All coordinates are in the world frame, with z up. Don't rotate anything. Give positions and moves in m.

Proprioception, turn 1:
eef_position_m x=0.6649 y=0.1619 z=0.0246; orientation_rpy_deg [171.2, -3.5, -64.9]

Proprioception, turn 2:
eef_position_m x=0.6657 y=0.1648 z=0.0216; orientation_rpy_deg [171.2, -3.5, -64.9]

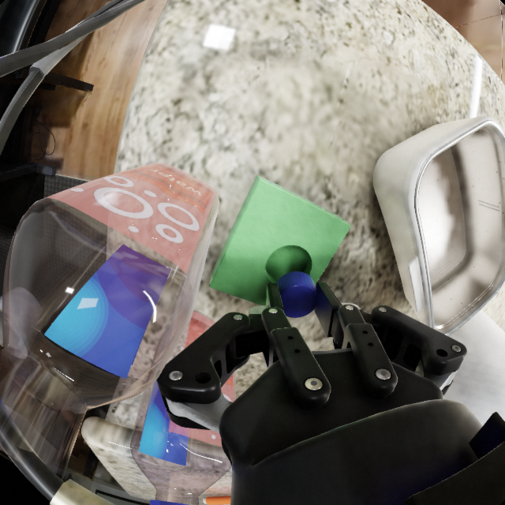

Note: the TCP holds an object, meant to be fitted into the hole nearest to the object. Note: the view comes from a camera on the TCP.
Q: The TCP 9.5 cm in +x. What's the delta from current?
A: x=0.0950 y=0.0000 z=0.0000
